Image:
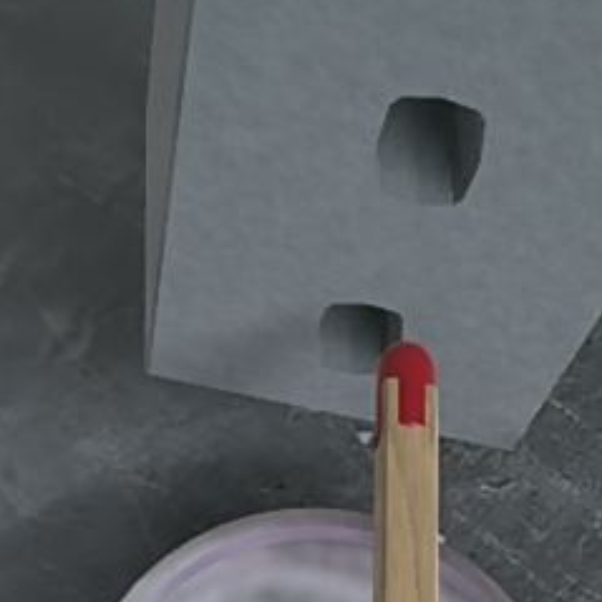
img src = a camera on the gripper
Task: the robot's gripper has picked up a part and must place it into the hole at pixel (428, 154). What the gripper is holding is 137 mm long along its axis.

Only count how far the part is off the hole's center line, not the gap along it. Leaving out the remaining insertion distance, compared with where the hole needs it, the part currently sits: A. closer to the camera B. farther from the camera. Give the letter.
B
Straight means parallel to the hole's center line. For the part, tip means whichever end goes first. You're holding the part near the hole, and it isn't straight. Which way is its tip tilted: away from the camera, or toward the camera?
away
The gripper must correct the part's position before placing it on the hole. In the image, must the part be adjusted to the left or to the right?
To the right
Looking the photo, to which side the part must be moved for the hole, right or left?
Right
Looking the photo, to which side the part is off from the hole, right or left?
Left
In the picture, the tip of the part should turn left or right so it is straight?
left
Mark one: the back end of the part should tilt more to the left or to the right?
right
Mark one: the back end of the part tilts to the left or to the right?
left
